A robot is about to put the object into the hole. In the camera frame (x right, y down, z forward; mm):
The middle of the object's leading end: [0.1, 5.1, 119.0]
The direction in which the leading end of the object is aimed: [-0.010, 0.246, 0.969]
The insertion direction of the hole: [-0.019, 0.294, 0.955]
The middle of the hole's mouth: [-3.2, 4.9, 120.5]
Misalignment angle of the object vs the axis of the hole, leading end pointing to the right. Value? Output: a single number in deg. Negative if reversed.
0

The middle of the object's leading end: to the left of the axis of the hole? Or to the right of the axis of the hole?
right

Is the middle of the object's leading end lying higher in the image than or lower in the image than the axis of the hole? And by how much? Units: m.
lower, 0.0006 m

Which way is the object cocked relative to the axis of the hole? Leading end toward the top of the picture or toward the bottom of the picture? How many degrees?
up, 3°
